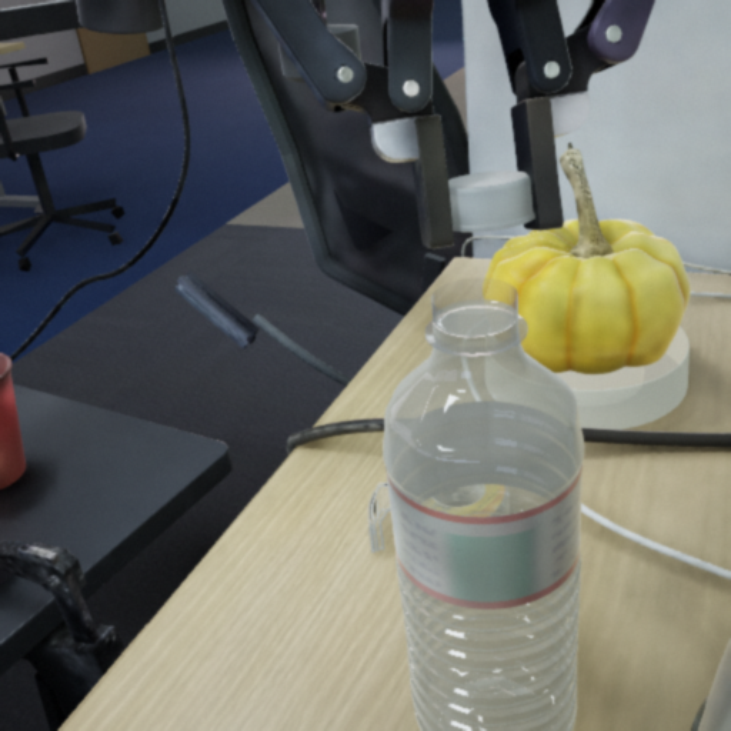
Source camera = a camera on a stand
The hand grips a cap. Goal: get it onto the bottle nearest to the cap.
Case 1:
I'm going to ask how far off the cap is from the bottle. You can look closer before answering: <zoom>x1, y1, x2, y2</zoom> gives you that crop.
<zoom>380, 130, 620, 370</zoom>
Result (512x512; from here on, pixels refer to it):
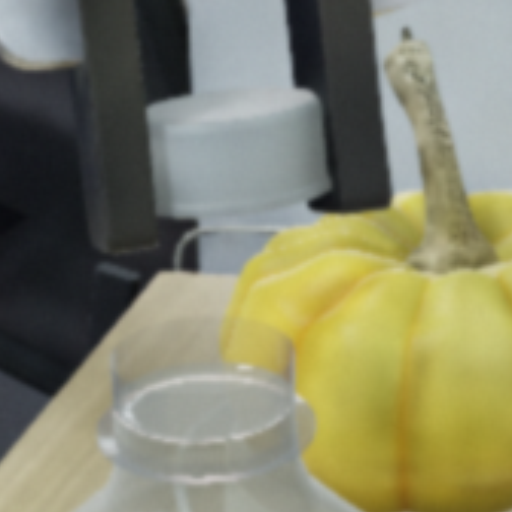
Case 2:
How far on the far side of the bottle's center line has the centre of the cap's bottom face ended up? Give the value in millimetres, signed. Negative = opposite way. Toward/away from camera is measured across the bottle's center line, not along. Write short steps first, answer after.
Leading end at (231, 191), bottle at (203, 400)
Gap along the axis ≈ 23.2 mm
Pushed straight on, it lands at (237, 340)
Its miss has a component of 58.7 px to the far side
Scale that way ≈ 3.01 px/mm
Offset = 58.7 / 3.01 = 19.5 mm
Answer: 19.5
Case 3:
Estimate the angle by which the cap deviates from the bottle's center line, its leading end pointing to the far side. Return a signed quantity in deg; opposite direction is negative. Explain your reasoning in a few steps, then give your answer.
Leading end at (231, 191)
10 mm back along its center line: (226, 121)
If it were straight, that would be at (229, 123)
The difference has a component of 2.7 px to the far side
At about 2.24 px/mm, that's 2.7 / 2.24 = 1.2 mm
Its rear end leans asin(1.2 / 10) = 7° that way, so its leading end points to the near side
Answer: -7
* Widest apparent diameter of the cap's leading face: 208 px
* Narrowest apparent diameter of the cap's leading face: 47 px
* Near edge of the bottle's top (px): (204, 443)
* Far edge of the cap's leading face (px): (230, 169)
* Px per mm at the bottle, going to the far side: 3.2
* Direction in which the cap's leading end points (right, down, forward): [0.13, 0.92, 0.37]
